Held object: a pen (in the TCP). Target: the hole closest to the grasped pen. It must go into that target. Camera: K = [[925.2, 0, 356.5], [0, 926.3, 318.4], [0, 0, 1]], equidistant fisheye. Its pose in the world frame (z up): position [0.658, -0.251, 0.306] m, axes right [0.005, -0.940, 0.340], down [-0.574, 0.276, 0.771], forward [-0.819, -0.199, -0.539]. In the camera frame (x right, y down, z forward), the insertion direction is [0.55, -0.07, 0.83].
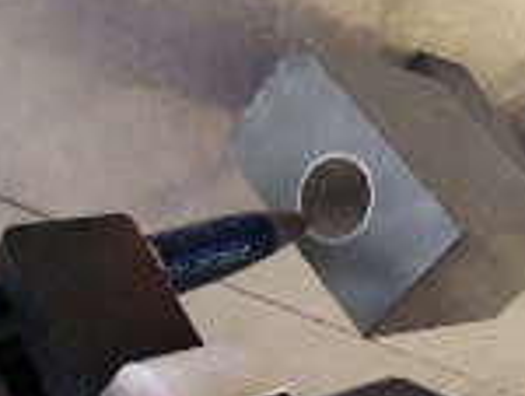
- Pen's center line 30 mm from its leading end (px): (194, 255)
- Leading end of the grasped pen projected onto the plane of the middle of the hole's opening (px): (331, 220)
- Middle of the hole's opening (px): (334, 198)
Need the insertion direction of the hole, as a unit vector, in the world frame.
[-0.64, -0.70, -0.31]
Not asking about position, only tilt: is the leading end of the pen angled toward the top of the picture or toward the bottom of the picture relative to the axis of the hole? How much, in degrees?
Up, 12 degrees
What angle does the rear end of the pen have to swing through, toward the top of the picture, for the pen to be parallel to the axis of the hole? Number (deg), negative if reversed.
12
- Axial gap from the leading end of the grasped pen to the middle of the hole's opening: 8.1 mm
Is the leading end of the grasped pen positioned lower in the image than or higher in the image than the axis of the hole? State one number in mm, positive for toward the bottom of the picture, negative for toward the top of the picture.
4.5
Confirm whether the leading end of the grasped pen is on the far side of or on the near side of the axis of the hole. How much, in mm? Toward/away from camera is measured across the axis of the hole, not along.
Far side, 0.4 mm
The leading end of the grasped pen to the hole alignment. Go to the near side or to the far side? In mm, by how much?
Near side, 0.4 mm
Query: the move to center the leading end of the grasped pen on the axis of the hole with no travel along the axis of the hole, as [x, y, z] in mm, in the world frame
[3.1, -1.6, -2.8]
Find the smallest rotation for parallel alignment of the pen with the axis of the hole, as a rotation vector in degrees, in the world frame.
[-4, 7, -9]
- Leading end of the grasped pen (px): (306, 220)
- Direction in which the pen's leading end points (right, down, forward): [0.57, -0.27, 0.78]
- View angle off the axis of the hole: 35 degrees
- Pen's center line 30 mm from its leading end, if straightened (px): (196, 216)
